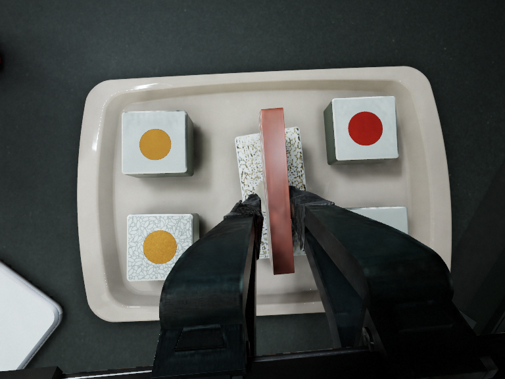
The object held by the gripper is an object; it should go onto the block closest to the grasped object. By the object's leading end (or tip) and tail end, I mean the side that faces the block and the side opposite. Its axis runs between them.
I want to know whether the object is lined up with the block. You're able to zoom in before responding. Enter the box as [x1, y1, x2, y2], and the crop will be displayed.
[110, 90, 380, 360]
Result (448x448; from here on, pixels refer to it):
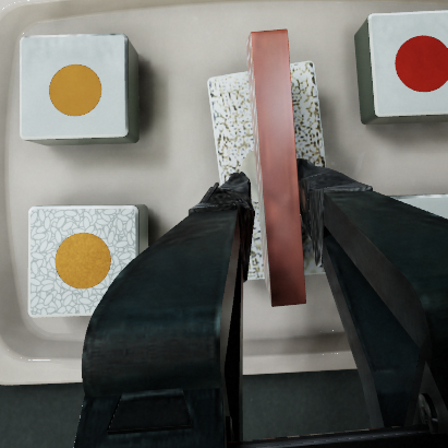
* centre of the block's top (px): (272, 170)
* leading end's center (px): (270, 162)
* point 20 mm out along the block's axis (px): (278, 166)
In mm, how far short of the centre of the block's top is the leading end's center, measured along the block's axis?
Unclear from nearly end-on: about 0 to 15 mm. A look from the side would settle it.
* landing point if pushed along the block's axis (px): (267, 164)
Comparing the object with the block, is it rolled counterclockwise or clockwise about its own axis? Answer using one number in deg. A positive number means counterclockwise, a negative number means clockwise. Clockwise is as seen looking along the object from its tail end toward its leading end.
-1
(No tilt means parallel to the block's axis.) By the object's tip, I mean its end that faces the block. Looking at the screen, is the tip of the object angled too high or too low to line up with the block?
Too high
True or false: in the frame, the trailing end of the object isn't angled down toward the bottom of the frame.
False
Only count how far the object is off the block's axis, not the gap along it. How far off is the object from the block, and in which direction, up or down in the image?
2 mm up
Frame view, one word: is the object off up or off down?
up
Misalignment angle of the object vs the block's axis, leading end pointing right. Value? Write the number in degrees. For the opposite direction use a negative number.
-1
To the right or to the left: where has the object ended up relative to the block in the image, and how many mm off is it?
To the left, 2 mm
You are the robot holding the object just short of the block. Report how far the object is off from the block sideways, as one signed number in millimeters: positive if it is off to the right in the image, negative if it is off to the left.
-2 mm
